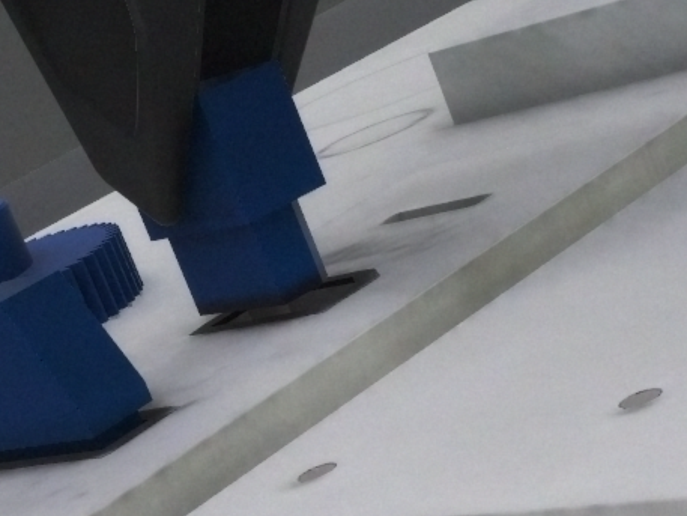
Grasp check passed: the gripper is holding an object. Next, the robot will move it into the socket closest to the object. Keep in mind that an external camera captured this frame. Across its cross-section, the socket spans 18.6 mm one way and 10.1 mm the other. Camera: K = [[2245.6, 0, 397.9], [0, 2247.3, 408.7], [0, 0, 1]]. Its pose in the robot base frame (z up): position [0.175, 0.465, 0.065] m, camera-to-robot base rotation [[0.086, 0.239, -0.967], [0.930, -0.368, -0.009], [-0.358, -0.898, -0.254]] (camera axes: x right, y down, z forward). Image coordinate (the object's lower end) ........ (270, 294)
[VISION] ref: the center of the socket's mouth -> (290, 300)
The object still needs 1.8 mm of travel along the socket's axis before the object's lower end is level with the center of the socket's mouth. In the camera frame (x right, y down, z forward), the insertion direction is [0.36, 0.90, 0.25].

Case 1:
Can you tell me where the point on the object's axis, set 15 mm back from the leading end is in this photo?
(220, 172)
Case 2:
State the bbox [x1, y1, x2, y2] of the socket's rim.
[209, 277, 355, 327]
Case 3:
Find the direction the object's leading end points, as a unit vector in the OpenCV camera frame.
[0.36, 0.90, 0.23]
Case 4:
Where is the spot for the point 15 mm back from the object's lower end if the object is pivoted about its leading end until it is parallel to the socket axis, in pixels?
(220, 173)
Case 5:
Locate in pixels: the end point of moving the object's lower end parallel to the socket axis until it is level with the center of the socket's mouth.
(276, 309)
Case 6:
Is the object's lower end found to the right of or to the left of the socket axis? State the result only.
Left
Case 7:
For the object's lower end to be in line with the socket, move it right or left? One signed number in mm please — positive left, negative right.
-1.8
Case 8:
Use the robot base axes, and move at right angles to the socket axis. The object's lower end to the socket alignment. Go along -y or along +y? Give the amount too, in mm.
1.8 mm +y
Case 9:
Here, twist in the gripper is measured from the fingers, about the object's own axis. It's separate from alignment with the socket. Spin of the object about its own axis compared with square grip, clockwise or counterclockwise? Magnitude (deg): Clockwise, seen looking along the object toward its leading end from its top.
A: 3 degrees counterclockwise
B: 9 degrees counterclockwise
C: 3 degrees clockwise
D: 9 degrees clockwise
C
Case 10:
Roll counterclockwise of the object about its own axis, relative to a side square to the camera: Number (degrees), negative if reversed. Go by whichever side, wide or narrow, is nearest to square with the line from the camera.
33
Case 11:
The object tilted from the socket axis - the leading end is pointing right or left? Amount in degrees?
0 degrees
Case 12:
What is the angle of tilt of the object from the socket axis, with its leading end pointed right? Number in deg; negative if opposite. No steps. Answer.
0
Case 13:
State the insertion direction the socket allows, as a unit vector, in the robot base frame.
[0.00, 0.00, -1.00]
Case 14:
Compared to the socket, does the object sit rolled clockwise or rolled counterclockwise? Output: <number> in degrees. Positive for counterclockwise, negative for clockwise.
-10
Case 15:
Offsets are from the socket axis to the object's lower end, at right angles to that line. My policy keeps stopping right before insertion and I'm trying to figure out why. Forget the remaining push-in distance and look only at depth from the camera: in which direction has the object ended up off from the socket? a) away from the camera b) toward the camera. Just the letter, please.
b
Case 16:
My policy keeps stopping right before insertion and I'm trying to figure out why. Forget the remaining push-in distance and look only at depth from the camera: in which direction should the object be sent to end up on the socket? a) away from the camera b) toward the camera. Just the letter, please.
a
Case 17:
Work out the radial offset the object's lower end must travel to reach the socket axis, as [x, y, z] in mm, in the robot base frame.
[-1.9, 1.8, 0.0]
